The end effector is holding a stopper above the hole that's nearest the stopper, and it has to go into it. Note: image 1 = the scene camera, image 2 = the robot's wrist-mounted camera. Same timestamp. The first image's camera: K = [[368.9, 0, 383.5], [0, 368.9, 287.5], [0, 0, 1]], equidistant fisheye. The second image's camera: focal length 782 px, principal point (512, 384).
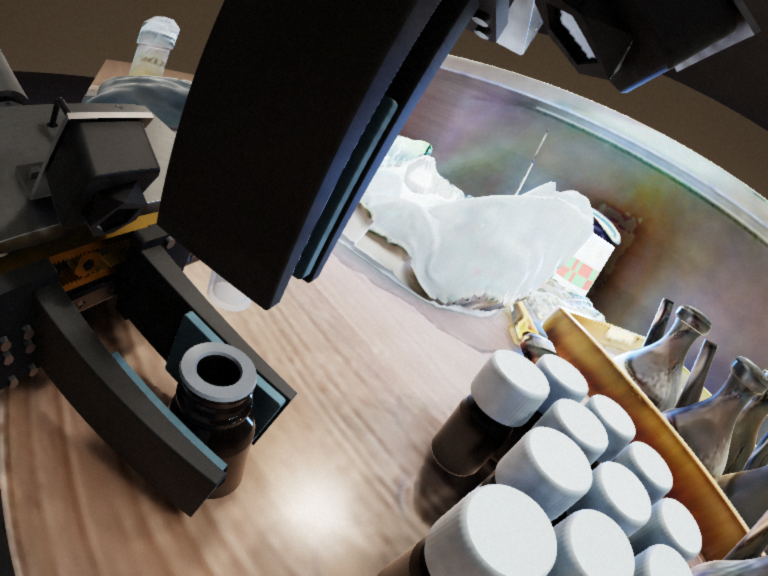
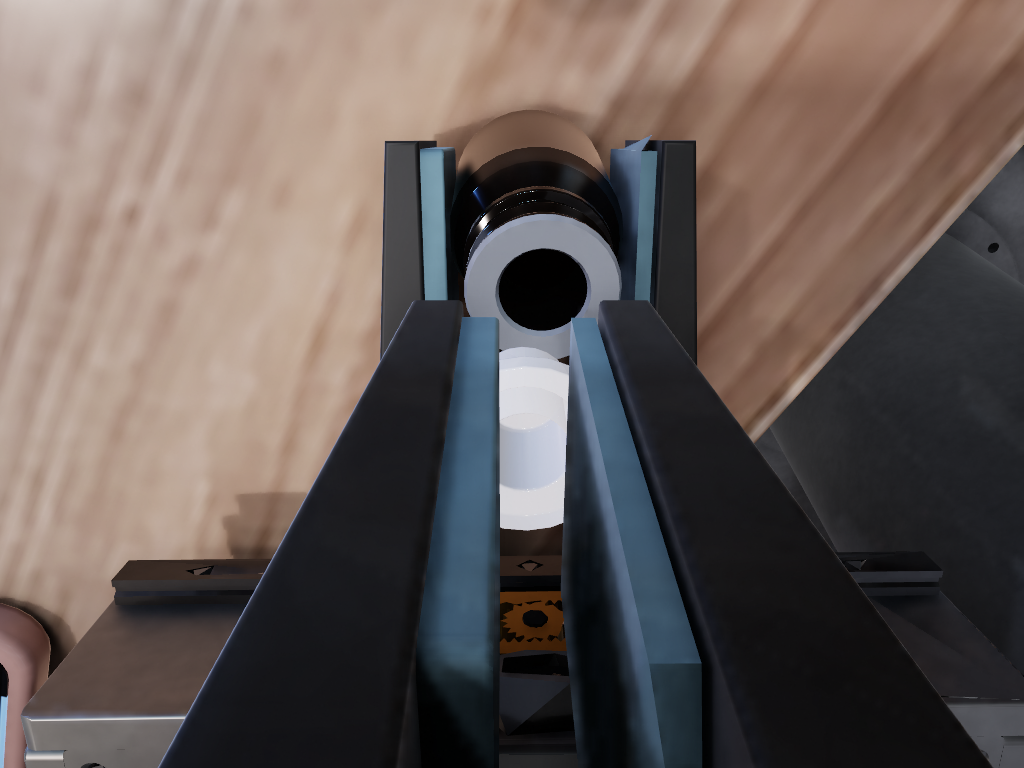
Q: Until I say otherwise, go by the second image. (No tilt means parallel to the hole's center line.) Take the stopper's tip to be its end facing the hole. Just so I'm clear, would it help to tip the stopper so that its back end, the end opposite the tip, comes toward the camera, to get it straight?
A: No

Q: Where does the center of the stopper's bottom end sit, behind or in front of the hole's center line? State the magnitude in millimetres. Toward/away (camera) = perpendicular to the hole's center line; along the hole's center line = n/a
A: Behind, 2.8 mm

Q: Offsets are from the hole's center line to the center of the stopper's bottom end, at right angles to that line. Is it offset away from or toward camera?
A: Away
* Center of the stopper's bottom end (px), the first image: (228, 296)
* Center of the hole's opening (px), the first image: (218, 368)
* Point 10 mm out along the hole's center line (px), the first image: (225, 336)
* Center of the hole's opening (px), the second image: (543, 293)
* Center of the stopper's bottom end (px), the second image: (522, 390)
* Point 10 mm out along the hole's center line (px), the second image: (548, 330)
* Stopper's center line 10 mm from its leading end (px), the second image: (525, 439)
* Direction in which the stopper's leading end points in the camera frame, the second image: [-0.01, -0.44, 0.90]
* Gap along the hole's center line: 17.6 mm
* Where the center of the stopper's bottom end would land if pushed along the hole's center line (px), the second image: (518, 316)
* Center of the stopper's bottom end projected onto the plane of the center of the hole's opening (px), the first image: (217, 355)
